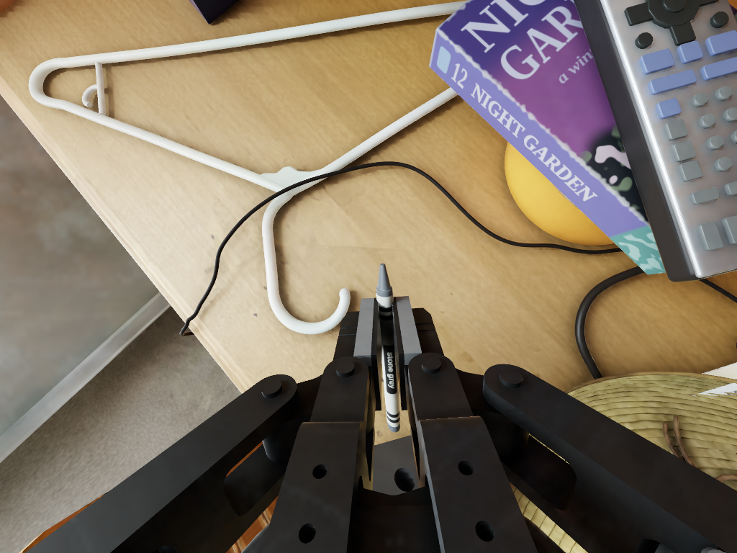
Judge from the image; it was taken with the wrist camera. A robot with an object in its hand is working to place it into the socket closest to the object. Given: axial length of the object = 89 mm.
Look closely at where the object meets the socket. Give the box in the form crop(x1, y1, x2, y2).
crop(310, 330, 510, 530)
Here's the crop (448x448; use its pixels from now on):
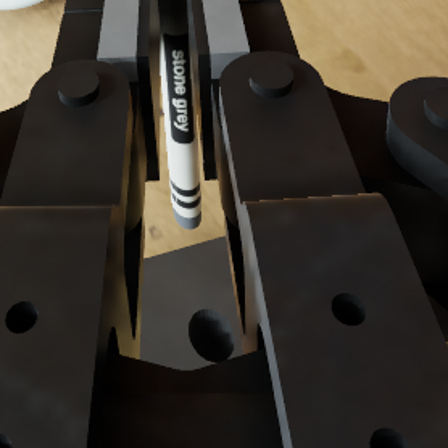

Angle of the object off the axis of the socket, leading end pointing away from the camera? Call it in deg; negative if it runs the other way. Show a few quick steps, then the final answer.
If it were straight, the object would be seen about 42° from end-on
It's seen about 36° from end-on
Its rear end leans 42 - 36 = 6° nearer to the camera, so its leading end points further from the camera
Answer: 6

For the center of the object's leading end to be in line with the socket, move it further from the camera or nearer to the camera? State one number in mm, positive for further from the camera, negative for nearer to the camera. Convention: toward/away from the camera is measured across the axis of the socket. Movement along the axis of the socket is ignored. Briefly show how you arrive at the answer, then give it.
Leading end at (187, 216), socket at (211, 334)
Gap along the axis ≈ 24.7 mm
Pushed straight in, it lands at (193, 296)
Its miss has a component of 39.2 px further from the camera
Scale that way ≈ 4.22 px/mm
Offset = 39.2 / 4.22 = 9.3 mm
Answer: -9.3
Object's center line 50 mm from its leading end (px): (174, 39)
